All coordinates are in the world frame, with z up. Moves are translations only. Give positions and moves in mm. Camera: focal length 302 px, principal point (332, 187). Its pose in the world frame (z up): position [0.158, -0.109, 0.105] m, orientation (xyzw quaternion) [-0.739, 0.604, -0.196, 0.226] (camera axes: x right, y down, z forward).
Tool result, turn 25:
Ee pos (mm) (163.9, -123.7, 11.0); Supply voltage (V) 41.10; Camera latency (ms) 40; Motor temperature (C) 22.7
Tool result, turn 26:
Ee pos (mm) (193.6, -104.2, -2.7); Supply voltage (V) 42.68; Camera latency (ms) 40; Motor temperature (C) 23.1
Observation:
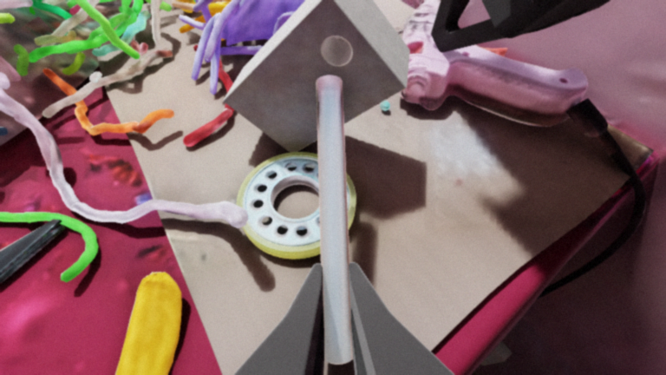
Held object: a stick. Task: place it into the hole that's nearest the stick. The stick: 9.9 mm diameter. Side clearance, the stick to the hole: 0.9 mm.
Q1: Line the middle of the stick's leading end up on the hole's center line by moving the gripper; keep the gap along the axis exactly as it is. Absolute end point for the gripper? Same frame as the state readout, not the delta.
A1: (193.6, -104.4, 1.6)
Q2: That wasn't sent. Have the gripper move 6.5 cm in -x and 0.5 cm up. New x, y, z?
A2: (128.6, -104.2, 2.3)
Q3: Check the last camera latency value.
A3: 40 ms
